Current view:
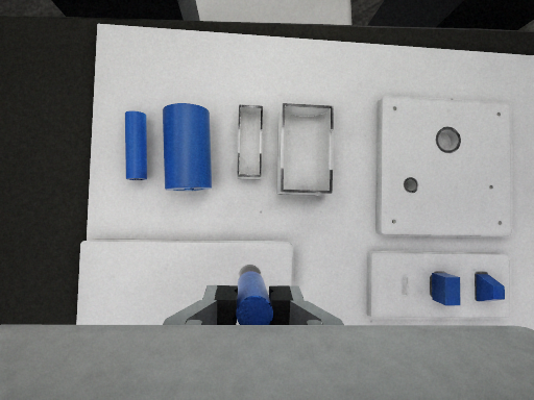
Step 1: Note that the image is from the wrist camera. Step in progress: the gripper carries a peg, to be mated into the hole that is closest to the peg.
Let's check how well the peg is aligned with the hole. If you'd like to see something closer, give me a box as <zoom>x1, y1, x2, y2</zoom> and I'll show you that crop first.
<zoom>180, 220, 290, 330</zoom>
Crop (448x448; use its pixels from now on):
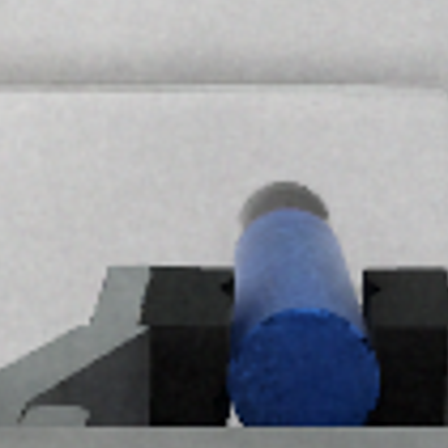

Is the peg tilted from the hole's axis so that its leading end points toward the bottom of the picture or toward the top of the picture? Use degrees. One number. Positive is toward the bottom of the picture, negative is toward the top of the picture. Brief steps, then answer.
Leading end at (288, 261)
50 mm back along its center line: (302, 381)
If it were straight, that would be at (303, 374)
The difference has a component of 6.8 px toward the bottom of the picture
At about 9.58 px/mm, that's 6.8 / 9.58 = 0.7 mm
Its tail end leans asin(0.7 / 50) = 1° that way, so its leading end points toward the top of the picture
=> -1

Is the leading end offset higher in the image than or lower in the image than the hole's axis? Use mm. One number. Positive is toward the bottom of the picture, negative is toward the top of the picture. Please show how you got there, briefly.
Leading end at (288, 261), hole at (283, 228)
Gap along the axis ≈ 41.1 mm
Pushed straight in, it lands at (280, 206)
Its miss has a component of 22.3 px toward the top of the picture
Scale that way ≈ 5.56 px/mm
Offset = 22.3 / 5.56 = 4.0 mm
=> -4.0

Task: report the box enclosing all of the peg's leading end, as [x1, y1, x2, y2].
[232, 206, 343, 315]

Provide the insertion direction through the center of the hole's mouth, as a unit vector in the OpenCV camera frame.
[-0.09, 0.04, 1.00]

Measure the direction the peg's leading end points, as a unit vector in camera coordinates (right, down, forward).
[-0.09, 0.03, 1.00]

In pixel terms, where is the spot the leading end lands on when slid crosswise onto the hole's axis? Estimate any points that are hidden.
(291, 288)
